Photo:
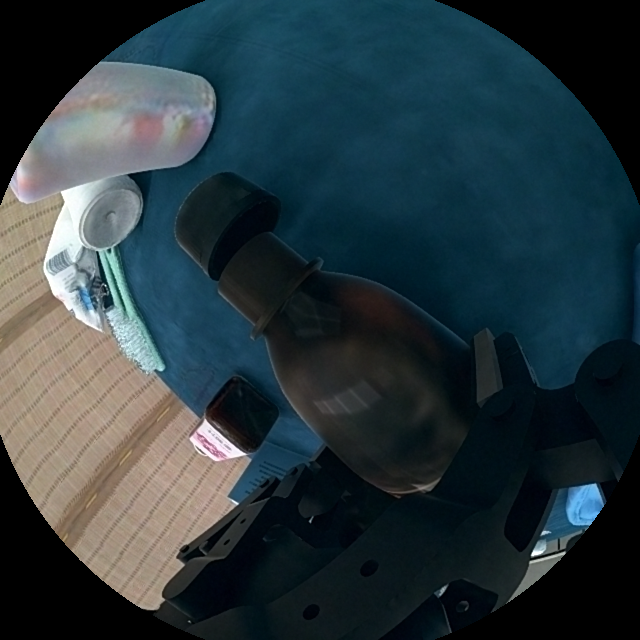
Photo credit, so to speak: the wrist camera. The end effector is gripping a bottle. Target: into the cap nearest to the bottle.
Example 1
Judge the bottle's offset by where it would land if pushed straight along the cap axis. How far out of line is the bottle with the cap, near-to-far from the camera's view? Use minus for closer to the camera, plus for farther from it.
+4.3 mm

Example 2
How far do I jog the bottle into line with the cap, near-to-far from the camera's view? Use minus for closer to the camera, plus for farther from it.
-4.3 mm

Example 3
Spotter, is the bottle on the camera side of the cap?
No

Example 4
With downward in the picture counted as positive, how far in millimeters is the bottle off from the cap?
+5.7 mm
